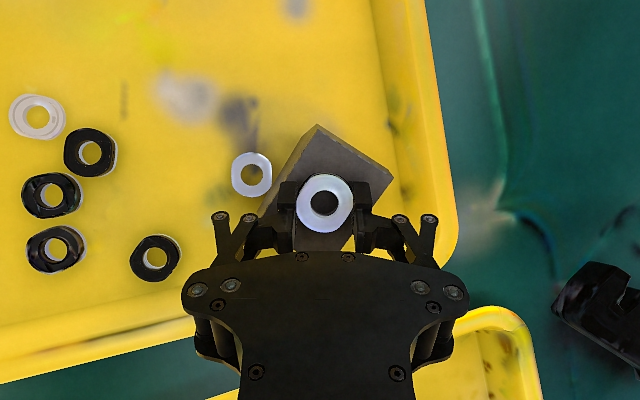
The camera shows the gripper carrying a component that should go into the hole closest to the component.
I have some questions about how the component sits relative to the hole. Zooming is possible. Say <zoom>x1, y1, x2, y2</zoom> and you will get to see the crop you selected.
<zoom>270, 130, 380, 240</zoom>
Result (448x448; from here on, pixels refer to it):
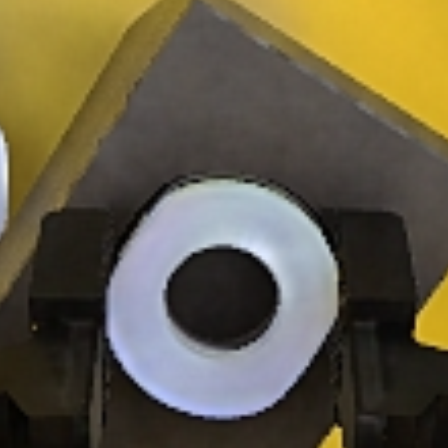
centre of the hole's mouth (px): [220, 290]
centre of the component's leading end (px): [221, 284]
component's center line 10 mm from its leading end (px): [222, 304]
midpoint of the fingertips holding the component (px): [221, 285]
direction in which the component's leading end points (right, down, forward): [0.00, -0.22, 0.98]
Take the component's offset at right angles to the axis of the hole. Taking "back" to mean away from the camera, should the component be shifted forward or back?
back
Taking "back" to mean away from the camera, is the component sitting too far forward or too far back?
too far forward
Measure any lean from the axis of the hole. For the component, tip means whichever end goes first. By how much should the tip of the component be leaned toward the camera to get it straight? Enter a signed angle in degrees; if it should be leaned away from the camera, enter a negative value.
8°
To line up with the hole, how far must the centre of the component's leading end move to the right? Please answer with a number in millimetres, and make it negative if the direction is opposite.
-0.2
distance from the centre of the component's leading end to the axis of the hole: 2.1 mm
